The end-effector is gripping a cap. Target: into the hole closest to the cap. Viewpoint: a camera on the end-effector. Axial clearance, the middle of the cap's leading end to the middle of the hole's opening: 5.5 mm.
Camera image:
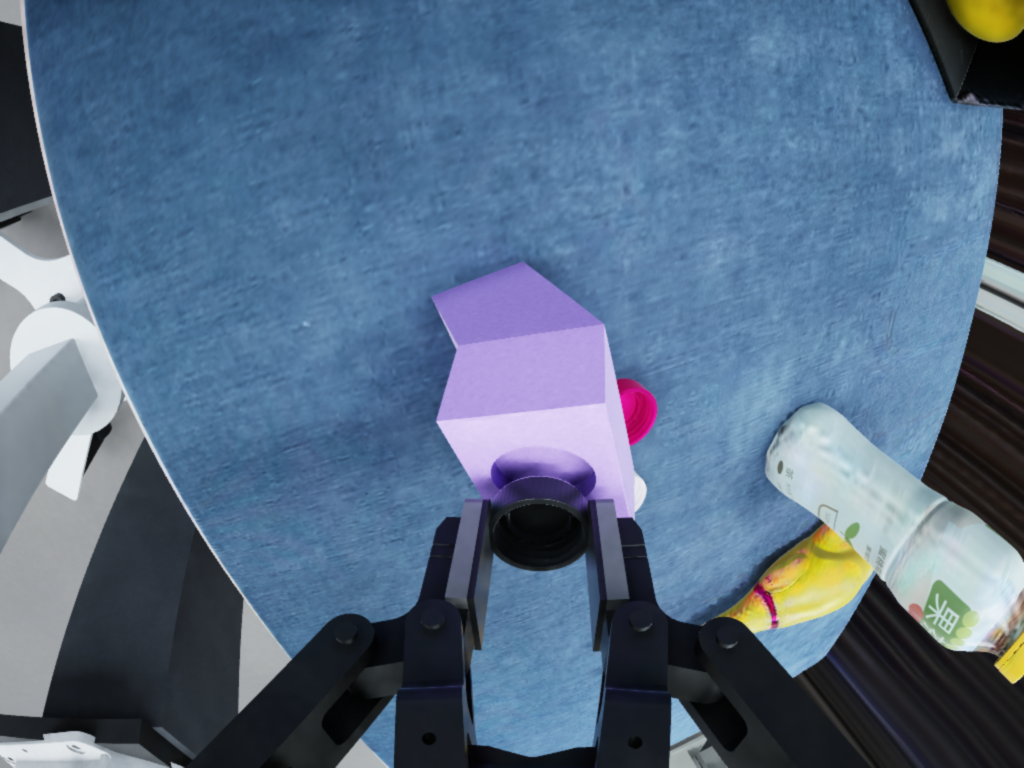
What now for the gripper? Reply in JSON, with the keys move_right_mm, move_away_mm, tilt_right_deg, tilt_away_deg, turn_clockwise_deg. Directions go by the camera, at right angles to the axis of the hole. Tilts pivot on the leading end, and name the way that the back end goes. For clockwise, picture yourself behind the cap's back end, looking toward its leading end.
{"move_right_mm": 0.0, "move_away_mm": -9.6, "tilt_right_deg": -3, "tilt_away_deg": 17, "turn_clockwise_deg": 0}
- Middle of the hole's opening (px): (543, 478)
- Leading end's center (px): (539, 512)
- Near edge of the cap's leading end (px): (542, 473)
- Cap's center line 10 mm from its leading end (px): (539, 536)
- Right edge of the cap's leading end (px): (589, 515)
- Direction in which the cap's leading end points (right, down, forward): [0.06, -0.48, 0.87]
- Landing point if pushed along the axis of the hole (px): (541, 496)
